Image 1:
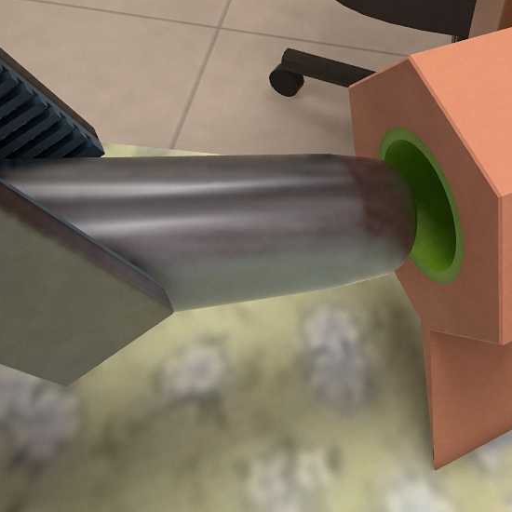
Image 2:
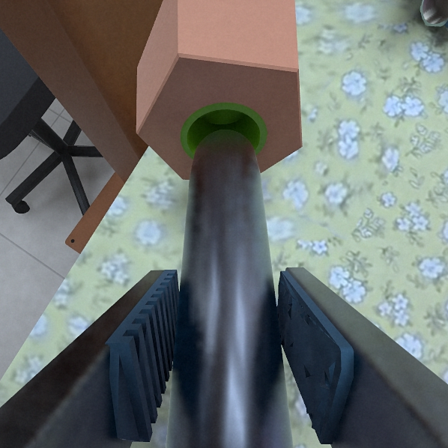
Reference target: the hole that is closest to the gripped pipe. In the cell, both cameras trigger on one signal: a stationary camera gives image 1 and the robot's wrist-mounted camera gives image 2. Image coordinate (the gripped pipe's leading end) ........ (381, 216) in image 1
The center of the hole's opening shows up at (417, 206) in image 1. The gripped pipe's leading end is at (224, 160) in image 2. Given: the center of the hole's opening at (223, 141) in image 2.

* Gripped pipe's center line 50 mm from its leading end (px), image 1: (196, 231)
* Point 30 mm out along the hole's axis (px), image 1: (313, 244)
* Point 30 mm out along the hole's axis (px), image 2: (224, 198)
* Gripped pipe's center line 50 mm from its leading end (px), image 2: (225, 242)
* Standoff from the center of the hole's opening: 11 mm
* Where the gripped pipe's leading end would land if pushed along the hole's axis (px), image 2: (224, 138)
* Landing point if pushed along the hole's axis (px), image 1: (419, 202)

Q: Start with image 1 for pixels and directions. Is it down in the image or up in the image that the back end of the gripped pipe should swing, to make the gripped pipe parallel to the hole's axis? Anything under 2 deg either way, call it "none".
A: Down

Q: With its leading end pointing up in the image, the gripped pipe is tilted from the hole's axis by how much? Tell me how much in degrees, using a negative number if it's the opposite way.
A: -12

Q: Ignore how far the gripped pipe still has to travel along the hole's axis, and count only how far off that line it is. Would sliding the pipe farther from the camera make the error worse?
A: No

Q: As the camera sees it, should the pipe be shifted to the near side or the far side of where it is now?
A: the far side

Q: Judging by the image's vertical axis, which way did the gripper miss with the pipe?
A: Up

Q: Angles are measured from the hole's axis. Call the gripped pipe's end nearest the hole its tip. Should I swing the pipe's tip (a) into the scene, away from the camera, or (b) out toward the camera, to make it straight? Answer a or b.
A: b

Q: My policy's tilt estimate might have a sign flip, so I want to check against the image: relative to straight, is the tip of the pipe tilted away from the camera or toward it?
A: The tip is tilted away from the camera.

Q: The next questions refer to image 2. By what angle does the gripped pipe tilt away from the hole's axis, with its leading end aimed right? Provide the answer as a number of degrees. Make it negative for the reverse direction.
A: 0

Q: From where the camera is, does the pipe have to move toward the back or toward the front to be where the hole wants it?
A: back

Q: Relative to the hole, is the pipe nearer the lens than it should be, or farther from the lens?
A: Nearer
